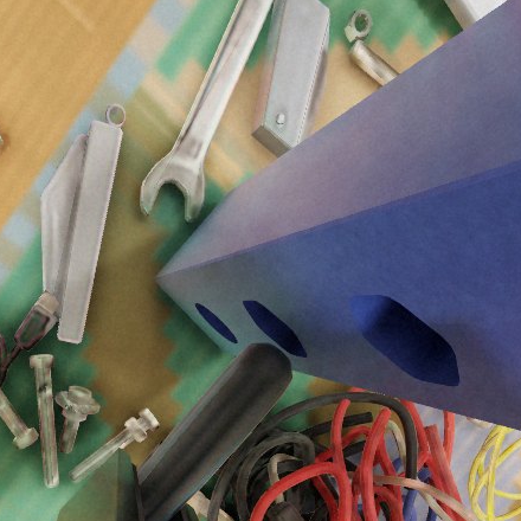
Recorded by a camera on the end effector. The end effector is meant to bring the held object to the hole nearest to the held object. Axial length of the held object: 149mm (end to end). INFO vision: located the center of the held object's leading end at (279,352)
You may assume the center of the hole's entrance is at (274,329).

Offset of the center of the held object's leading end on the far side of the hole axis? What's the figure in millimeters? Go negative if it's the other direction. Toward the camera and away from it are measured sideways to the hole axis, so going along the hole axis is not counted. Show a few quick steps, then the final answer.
Leading end at (279,352), hole at (274,329)
Gap along the axis ≈ 4.2 mm
Pushed straight in, it lands at (291,338)
Its miss has a component of 4.3 px toward the camera
Scale that way ≈ 1.07 px/mm
Offset = 4.3 / 1.07 = 4.0 mm
=> -4.0
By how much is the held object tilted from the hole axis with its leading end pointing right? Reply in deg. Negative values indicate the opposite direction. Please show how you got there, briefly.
Leading end at (279,352)
30 mm back along its center line: (197,447)
If it were straight, that would be at (194,445)
The difference has a component of 3.6 px right
At about 4.1 px/mm, that's 3.6 / 4.1 = 0.9 mm
Its back end leans asin(0.9 / 30) = 2° that way, so its leading end points left
=> -2
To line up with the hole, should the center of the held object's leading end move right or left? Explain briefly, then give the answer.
Leading end at (279,352), hole at (274,329)
Gap along the axis ≈ 4.2 mm
Pushed straight in, it lands at (291,338)
Its miss has a component of 19.2 px right
Scale that way ≈ 4.13 px/mm
Offset = 19.2 / 4.13 = 4.6 mm
=> Left
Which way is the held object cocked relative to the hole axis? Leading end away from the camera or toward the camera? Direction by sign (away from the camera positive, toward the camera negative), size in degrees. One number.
2
